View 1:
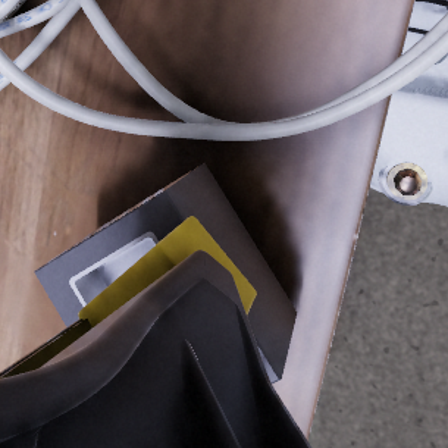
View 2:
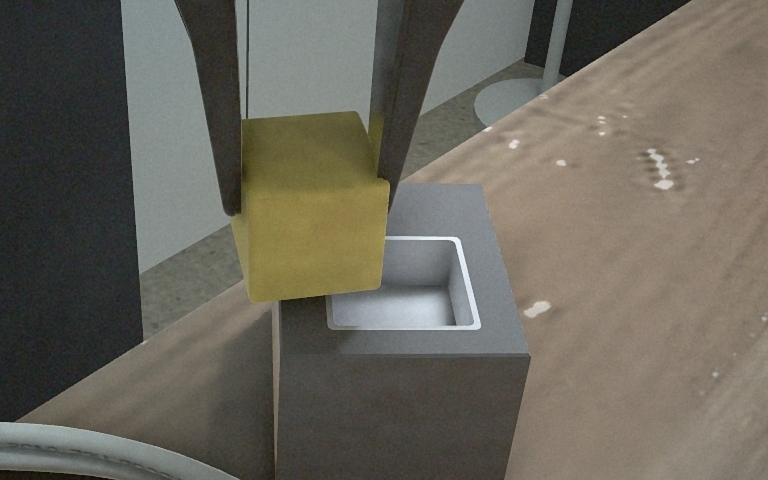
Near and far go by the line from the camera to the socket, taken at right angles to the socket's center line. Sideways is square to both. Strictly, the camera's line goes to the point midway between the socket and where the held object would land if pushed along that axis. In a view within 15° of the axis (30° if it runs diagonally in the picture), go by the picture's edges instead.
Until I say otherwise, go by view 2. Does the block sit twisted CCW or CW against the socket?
It sits twisted 9.2° CCW.
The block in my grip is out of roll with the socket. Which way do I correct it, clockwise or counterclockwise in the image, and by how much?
Clockwise, by 9.2°.
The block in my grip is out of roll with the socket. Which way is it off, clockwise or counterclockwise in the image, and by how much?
Counterclockwise, by 9.2°.
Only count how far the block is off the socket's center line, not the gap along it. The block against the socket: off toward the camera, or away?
toward the camera
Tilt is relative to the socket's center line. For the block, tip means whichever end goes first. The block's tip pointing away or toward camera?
away
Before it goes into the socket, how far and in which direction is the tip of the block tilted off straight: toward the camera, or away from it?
1.8° away from the camera
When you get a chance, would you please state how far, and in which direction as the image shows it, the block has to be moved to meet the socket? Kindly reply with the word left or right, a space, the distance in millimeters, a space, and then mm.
right 19 mm
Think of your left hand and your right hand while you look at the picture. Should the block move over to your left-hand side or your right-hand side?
It should move over to the right-hand side.
